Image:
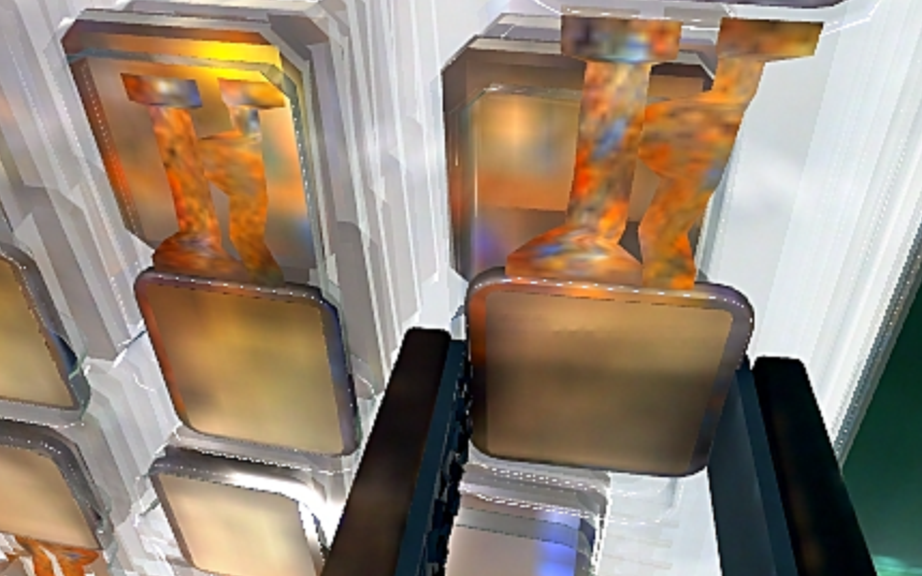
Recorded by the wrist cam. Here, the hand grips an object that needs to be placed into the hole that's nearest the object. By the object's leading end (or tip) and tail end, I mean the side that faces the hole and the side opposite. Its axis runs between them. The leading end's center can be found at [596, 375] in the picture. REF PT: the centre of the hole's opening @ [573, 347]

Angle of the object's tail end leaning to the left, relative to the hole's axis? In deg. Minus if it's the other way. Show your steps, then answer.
Leading end at [596, 375]
10 mm back along its center line: [594, 438]
If it were straight, that would be at [589, 433]
The difference has a component of 5.6 px to the right
At about 8.18 px/mm, that's 5.6 / 8.18 = 0.7 mm
Its tail end leans asin(0.7 / 10) = 4° that way, so its leading end points to the left
=> -4

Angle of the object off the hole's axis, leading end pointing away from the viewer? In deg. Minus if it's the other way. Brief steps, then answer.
If it were straight, the object would be seen about 46° from end-on
It's seen about 51° from end-on
Its tail end leans 51 - 46 = 5° away from the viewer, so its leading end points toward the viewer
=> -5

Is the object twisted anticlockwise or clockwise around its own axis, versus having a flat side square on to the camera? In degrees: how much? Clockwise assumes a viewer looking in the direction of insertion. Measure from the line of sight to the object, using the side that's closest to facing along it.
clockwise, 4°
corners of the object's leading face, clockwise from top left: [465, 259], [762, 284], [703, 468], [470, 444]
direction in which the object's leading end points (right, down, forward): [0.13, -0.69, 0.71]
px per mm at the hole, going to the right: 7.3
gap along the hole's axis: 5.0 mm
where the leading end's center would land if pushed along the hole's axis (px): [600, 348]
